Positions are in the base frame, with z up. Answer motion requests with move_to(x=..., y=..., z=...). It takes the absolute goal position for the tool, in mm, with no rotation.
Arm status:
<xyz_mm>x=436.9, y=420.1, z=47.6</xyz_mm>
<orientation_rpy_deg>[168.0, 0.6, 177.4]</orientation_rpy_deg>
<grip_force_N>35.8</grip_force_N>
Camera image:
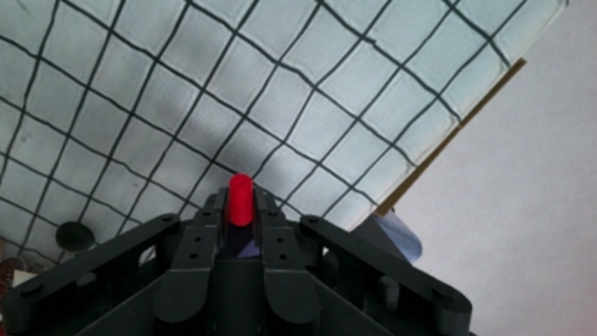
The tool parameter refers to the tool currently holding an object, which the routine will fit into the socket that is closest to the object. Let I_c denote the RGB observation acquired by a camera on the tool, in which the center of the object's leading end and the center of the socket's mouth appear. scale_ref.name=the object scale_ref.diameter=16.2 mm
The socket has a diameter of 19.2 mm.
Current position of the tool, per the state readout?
x=436.9, y=420.1, z=47.6
